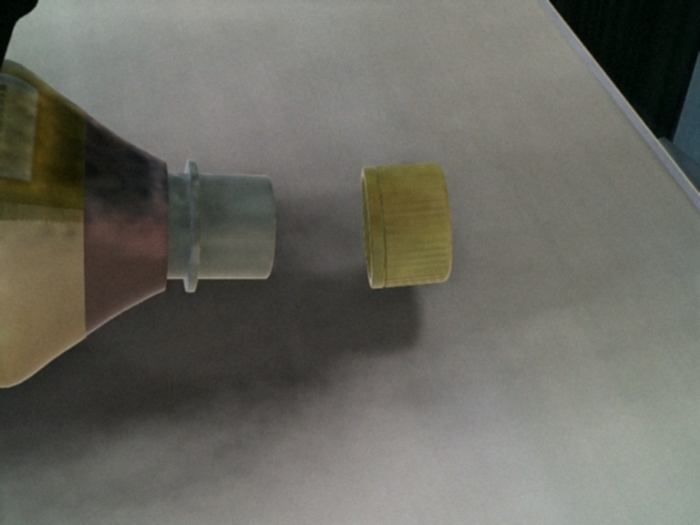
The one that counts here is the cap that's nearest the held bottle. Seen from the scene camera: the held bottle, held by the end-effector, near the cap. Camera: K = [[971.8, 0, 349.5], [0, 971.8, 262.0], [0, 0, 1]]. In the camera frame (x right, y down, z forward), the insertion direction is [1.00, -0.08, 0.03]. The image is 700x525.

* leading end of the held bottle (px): (267, 227)
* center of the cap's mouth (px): (366, 227)
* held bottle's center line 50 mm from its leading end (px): (56, 224)
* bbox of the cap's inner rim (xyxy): [361, 175, 371, 279]
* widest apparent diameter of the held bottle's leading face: 104 px
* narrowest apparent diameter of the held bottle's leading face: 16 px
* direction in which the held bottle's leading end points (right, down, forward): [0.97, 0.00, 0.24]
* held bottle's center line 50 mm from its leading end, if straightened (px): (63, 242)
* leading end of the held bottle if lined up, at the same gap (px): (268, 235)
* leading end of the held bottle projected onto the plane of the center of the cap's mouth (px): (366, 219)
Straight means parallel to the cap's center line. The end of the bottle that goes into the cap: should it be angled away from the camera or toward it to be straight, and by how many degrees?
Toward the camera, 12°
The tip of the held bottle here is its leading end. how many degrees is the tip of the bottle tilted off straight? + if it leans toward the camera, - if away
-12°
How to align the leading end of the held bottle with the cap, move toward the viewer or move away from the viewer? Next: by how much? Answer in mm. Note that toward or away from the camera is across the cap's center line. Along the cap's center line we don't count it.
Can't tell exactly from this view: somewhere between 0.0 mm and 19.0 mm away. I'd look again from closer, or from another side.
